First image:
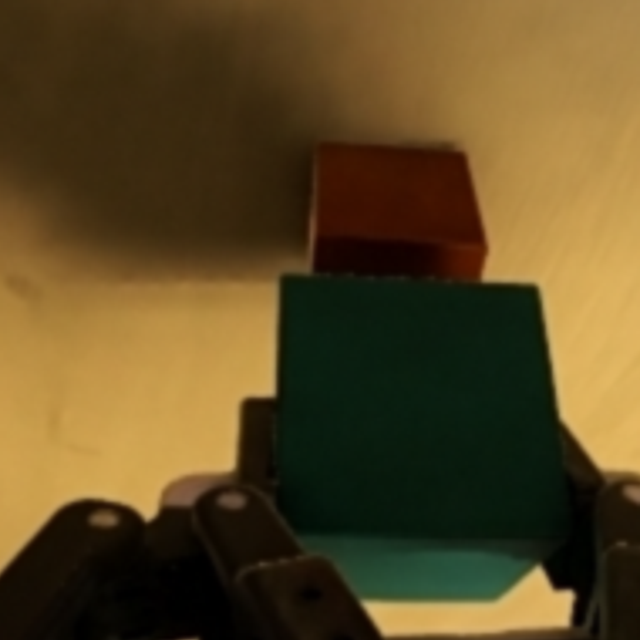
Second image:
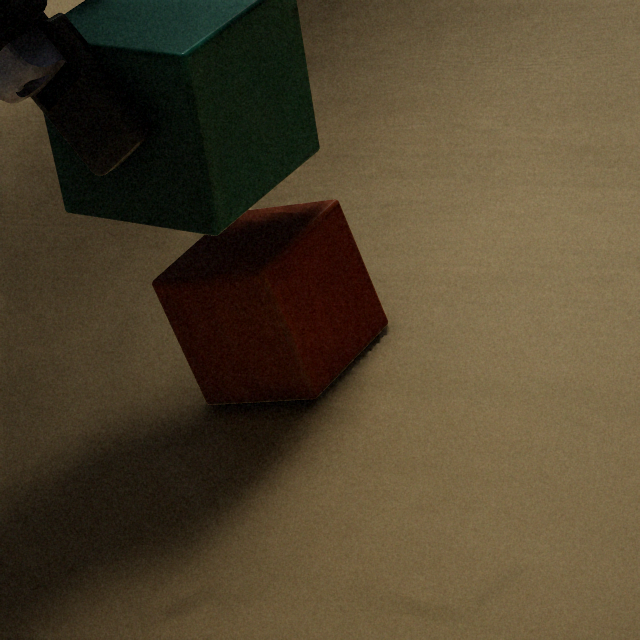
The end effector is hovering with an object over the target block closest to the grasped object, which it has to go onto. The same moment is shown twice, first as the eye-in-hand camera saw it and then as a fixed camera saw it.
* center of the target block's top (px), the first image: (393, 305)
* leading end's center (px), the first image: (395, 341)
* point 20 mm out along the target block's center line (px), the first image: (396, 368)
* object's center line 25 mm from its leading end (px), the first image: (399, 451)
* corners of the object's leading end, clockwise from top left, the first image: (279, 270), (542, 281), (483, 396), (274, 389)
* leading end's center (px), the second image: (194, 182)
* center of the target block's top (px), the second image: (243, 239)
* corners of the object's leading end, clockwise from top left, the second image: (63, 214), (173, 130), (322, 150), (217, 239)
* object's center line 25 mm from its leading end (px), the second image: (177, 96)
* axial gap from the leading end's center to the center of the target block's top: 18.8 mm
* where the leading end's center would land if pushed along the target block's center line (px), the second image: (221, 244)
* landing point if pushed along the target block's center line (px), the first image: (391, 282)
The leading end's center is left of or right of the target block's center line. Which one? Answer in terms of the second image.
left
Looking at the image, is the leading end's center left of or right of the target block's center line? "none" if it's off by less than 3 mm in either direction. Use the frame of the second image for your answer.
left
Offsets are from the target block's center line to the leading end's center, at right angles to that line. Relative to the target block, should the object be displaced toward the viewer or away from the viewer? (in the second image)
Toward the viewer
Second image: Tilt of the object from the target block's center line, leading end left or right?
left
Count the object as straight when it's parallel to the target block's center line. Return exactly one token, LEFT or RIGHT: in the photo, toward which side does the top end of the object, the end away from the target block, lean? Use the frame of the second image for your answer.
RIGHT
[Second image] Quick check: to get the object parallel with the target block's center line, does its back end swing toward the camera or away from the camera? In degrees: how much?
9 deg away
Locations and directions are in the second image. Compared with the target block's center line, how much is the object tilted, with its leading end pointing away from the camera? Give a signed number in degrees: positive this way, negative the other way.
9
